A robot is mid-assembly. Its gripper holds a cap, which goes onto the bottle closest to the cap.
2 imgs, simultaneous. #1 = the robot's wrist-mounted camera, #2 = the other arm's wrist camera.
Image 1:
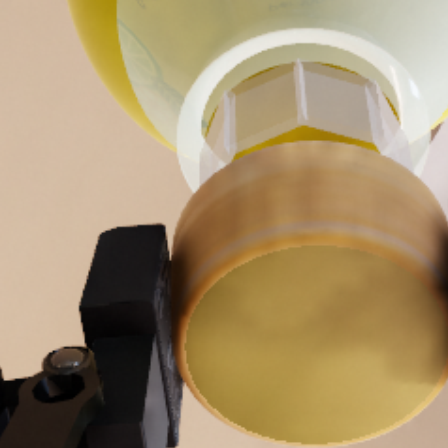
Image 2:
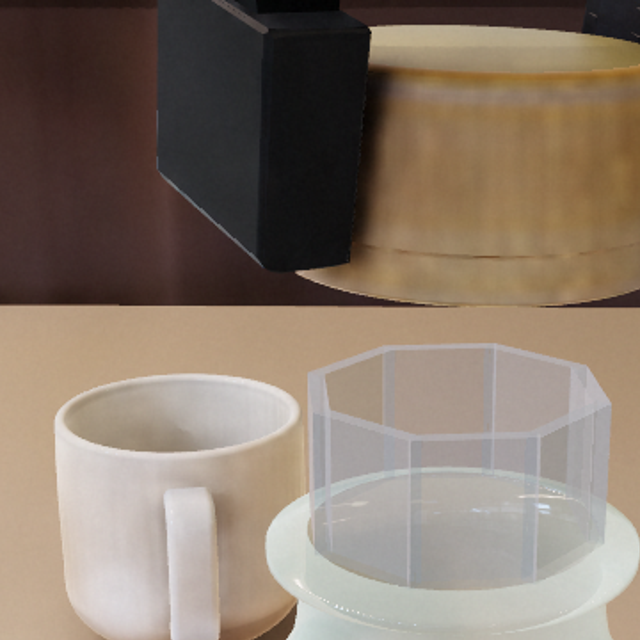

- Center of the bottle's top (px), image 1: (307, 205)
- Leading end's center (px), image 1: (311, 253)
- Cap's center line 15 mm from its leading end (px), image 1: (316, 341)
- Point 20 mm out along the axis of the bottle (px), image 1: (316, 313)
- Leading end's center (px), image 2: (471, 254)
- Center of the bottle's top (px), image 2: (456, 387)
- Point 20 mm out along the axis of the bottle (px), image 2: (461, 147)
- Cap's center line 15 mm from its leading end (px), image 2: (478, 63)
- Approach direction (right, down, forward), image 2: [-0.02, 0.94, 0.35]
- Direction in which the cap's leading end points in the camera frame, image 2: [-0.03, 0.94, 0.34]
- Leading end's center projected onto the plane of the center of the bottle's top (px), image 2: (468, 393)
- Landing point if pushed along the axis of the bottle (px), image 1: (306, 192)

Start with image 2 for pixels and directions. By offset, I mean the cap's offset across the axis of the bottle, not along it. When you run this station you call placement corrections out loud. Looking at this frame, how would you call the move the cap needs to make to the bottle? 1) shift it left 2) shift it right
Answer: 1

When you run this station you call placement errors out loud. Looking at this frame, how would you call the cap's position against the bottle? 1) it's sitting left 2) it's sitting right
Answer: 2

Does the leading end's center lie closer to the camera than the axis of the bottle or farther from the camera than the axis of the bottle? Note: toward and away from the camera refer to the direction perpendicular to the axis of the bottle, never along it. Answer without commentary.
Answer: Closer

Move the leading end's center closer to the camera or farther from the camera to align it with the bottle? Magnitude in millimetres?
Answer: Farther, 1.6 mm

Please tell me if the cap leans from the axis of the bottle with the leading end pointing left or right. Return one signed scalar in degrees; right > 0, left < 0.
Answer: -1
